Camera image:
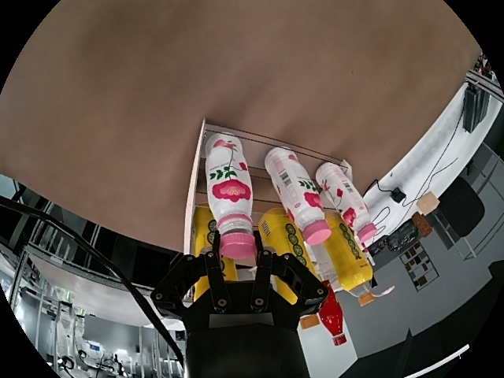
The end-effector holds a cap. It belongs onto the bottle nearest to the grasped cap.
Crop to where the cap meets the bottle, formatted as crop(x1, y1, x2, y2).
crop(190, 180, 290, 280)
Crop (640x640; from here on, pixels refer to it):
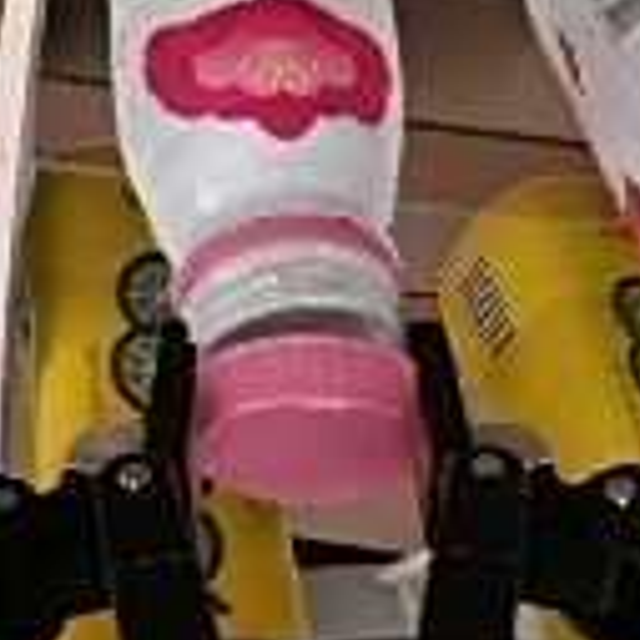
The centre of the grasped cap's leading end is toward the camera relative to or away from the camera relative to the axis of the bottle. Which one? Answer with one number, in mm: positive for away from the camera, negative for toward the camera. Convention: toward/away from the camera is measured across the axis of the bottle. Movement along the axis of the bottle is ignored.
+3.9
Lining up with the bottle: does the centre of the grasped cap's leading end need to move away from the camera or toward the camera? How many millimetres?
3.9 mm toward
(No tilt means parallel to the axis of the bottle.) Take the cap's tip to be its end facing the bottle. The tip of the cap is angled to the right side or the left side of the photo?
It is angled to the right side.
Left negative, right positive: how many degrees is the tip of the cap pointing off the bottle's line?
6.9°
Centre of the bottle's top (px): (298, 359)
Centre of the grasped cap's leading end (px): (306, 396)
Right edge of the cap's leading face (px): (426, 388)
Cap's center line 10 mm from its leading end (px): (308, 448)
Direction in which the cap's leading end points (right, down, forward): [-0.07, -0.70, 0.71]
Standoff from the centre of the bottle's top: 5.2 mm
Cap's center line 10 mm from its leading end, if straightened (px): (315, 446)
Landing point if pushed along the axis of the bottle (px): (302, 371)
